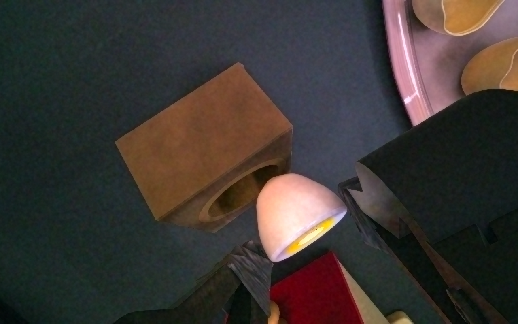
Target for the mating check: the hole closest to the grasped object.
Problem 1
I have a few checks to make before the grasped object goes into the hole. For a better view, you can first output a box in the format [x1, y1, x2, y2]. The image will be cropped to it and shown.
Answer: [140, 40, 370, 270]
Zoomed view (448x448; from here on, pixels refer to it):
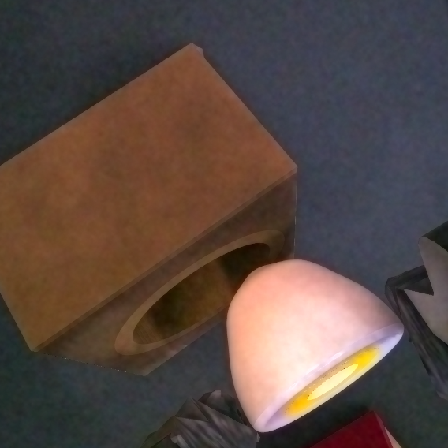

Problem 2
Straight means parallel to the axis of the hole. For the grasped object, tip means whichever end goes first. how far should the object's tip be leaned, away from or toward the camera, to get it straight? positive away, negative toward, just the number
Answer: -9°

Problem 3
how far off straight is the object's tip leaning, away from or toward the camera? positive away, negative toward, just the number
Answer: +9°

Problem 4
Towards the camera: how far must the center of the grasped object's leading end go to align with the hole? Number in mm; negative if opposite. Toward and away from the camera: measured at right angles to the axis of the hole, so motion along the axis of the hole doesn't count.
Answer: -0.6

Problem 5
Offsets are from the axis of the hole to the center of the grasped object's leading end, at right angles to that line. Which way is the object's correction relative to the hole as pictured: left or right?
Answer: Left

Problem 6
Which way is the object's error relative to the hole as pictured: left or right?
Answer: Right
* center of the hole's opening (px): (204, 295)
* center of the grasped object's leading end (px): (255, 272)
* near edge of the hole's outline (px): (185, 277)
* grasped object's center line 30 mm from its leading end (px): (328, 376)
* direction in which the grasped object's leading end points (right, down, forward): [-0.51, -0.73, 0.46]
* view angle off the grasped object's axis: 67°
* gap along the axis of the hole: 3.0 mm
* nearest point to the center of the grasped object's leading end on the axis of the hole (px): (210, 305)
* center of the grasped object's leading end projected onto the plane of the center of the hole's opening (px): (248, 262)
